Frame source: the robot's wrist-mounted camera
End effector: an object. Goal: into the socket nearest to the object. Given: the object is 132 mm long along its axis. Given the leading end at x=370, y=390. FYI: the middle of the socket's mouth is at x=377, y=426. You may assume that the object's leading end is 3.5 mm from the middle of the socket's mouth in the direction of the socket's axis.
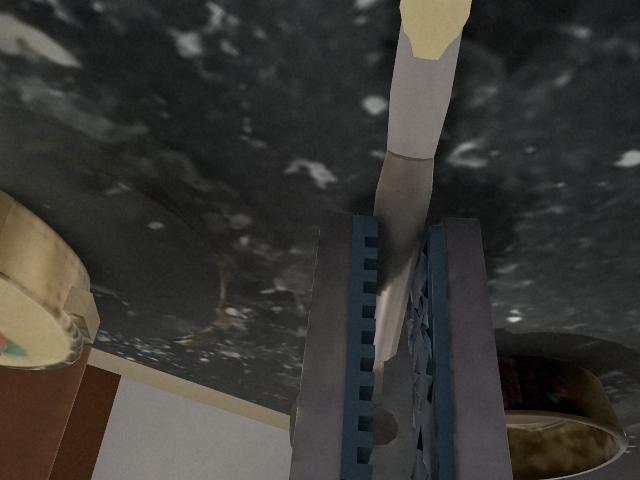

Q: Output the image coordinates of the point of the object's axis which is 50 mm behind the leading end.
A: x=390, y=273
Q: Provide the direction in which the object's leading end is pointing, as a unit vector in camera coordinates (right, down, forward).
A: [-0.01, 0.64, 0.76]
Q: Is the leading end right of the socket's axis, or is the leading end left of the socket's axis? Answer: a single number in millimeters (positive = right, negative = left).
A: -4.1
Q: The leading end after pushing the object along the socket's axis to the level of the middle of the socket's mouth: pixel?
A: x=369, y=395
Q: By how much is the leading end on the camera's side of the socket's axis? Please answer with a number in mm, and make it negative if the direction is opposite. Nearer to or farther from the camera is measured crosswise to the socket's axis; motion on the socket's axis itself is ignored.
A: -7.1
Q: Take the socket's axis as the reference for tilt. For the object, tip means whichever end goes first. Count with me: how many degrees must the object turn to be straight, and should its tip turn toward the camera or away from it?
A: 4 degrees, away from the camera.
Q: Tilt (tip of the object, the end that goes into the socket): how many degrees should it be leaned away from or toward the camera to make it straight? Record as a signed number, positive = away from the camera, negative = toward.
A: 4°
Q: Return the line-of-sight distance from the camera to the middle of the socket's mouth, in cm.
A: 15.1 cm
